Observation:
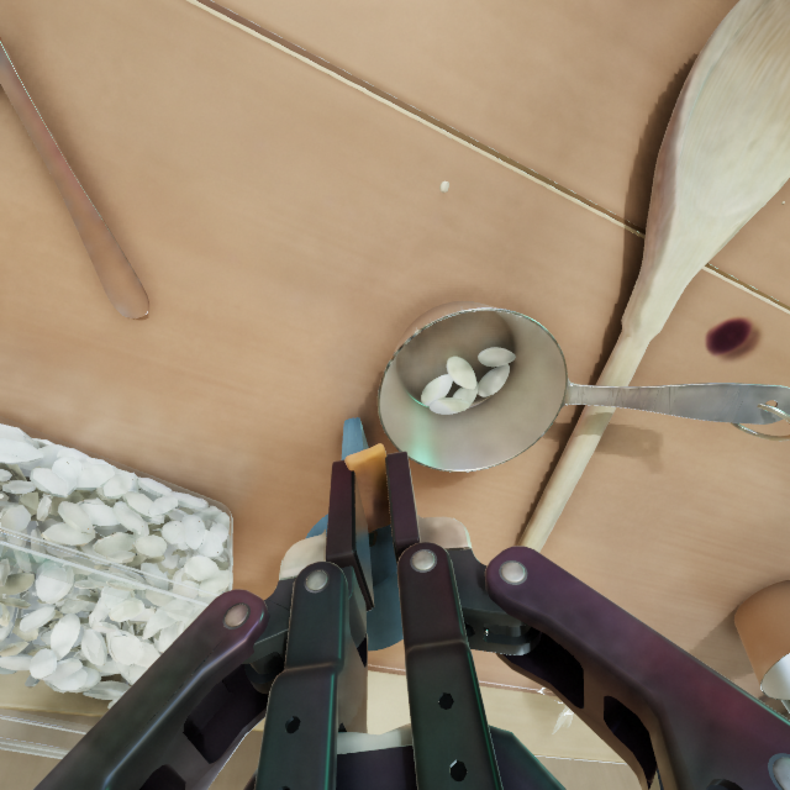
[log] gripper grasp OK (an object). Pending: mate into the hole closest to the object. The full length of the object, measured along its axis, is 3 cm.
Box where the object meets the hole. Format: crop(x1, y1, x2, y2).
crop(310, 400, 480, 570)
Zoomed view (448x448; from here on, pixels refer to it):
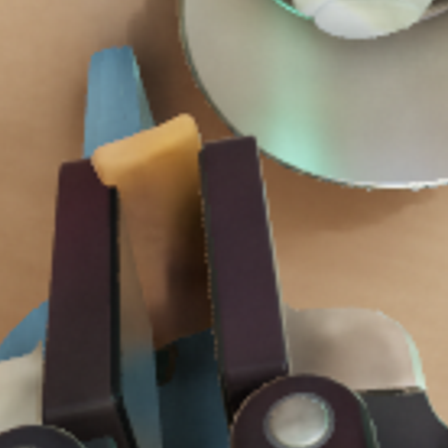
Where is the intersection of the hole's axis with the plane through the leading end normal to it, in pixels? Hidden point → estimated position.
[109, 353]
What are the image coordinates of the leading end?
[185, 332]
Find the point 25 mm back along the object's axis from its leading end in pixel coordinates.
[152, 169]
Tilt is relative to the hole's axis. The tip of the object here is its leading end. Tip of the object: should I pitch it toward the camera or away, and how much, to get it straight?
Away, 3°
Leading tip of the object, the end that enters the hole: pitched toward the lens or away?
Toward the lens
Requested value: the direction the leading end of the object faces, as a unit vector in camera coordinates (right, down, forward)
[0.13, 0.87, 0.48]
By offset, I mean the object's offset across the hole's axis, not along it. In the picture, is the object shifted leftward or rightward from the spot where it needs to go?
It's shifted rightward.
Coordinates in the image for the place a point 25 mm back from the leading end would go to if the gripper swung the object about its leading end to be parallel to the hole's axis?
[138, 182]
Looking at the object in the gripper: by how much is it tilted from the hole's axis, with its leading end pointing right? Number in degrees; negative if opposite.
-5
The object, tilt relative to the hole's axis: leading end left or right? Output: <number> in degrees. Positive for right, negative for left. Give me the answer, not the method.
-5
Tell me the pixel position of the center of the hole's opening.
[118, 376]
